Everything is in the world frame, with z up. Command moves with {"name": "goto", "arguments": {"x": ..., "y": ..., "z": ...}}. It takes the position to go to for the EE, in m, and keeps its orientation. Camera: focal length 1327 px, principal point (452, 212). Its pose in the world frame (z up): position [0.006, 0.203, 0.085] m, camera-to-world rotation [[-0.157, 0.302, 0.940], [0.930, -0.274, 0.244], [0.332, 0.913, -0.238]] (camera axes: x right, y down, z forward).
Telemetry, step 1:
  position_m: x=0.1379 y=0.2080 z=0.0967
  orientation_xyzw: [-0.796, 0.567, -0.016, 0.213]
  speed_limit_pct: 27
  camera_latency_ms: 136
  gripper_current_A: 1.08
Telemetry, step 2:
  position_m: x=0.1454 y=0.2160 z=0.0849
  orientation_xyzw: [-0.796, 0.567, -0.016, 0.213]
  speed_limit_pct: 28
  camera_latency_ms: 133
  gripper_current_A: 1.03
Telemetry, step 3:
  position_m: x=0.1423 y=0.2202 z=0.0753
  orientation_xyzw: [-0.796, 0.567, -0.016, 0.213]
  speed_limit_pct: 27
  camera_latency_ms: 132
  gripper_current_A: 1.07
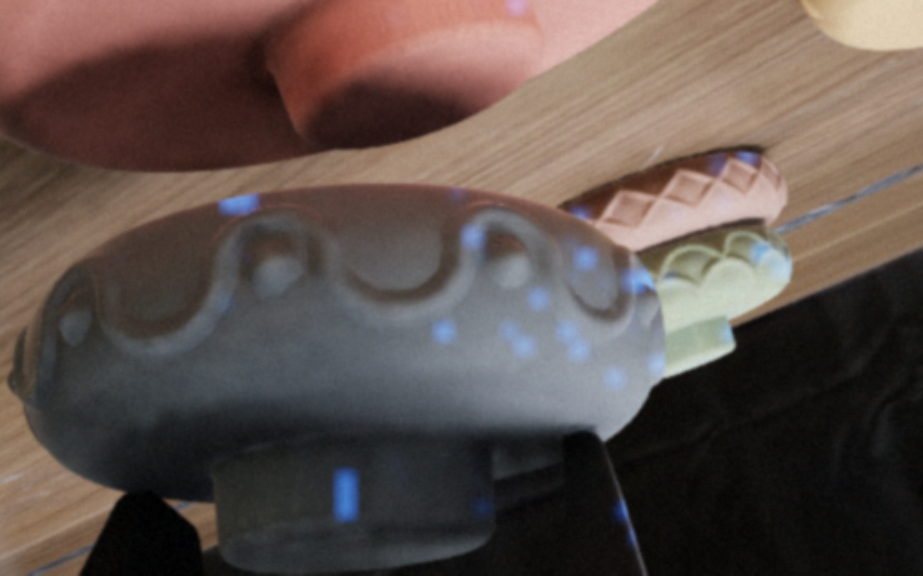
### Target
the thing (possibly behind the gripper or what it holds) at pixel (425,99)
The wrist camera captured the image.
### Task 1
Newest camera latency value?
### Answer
132 ms
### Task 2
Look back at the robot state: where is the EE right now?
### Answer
x=0.1423 y=0.2202 z=0.0753
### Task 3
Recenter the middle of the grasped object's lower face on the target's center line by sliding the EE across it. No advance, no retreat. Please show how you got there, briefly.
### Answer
Now at x=0.1423 y=0.2202 z=0.0753
Move by x=-0.0108 y=0.0119 z=0.0000
x: 0.1423 - 0.0108 = 0.1315
y: 0.2202 + 0.0119 = 0.2321
z: 0.0753 + 0.0000 = 0.0753
=> {"name": "goto", "arguments": {"x": 0.1315, "y": 0.2321, "z": 0.0753}}
